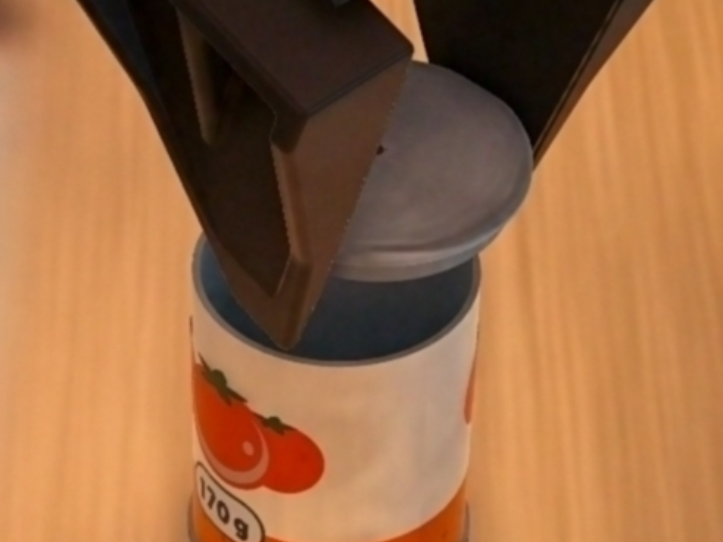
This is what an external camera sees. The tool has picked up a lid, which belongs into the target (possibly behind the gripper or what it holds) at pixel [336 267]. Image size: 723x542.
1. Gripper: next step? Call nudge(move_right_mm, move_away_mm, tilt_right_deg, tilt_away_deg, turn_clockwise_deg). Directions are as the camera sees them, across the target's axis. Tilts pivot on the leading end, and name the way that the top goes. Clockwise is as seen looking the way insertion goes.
nudge(-5.4, 5.3, 0, 0, 0)
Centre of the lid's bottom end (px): [374, 189]
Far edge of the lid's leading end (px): [377, 100]
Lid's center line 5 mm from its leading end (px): [375, 163]
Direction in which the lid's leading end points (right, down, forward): [-0.01, 0.73, 0.68]
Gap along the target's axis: 20.5 mm
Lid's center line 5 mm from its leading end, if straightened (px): [375, 163]
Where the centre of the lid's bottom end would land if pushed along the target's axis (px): [370, 292]
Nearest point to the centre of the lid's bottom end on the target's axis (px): [339, 165]
